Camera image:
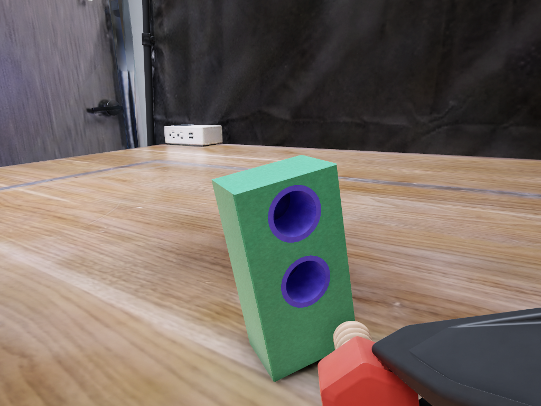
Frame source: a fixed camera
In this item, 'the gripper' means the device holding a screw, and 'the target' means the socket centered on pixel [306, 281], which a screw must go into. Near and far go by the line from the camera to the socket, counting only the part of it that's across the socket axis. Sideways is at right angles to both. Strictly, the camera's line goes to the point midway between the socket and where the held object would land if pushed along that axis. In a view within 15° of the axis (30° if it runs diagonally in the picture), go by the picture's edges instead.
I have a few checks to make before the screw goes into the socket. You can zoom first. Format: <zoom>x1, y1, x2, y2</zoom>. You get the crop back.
<zoom>260, 166, 500, 406</zoom>
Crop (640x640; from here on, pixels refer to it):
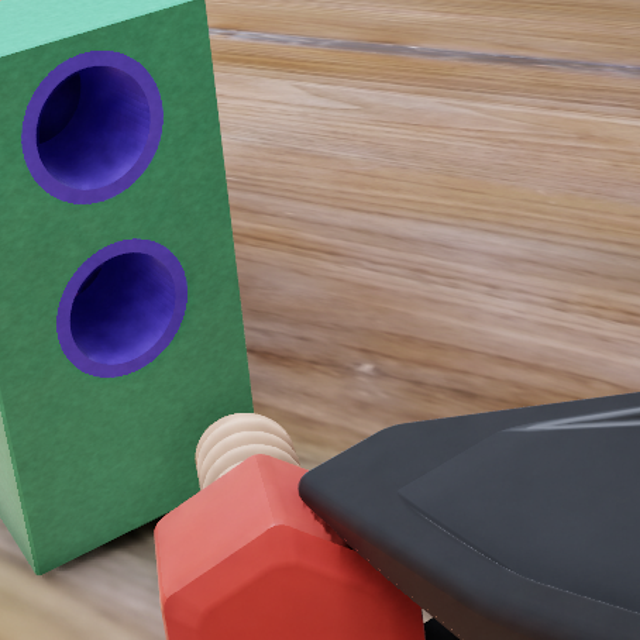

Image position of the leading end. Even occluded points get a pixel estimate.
(244, 454)

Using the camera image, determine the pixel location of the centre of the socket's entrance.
(124, 309)

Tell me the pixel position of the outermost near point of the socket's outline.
(87, 276)

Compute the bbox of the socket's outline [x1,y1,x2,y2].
[70, 252, 175, 364]

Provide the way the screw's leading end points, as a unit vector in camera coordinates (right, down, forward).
[0.07, -0.18, 0.98]

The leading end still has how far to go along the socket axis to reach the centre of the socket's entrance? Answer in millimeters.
22.2 mm

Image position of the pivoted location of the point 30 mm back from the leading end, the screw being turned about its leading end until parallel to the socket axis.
(426, 623)

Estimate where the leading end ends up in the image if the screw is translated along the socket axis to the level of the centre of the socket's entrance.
(152, 369)

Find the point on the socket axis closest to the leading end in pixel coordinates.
(214, 387)

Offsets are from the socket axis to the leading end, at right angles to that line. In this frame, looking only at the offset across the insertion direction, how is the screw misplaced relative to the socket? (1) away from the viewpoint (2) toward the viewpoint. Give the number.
1

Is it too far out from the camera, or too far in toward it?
Too far out from the camera, 11.1 mm.

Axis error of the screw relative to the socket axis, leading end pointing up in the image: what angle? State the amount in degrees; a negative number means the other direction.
17

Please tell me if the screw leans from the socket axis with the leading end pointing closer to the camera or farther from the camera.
Farther

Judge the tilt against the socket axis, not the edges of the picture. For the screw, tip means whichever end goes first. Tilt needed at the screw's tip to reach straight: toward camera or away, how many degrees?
Toward, 23°

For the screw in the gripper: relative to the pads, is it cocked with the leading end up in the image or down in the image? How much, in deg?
Down, 2°
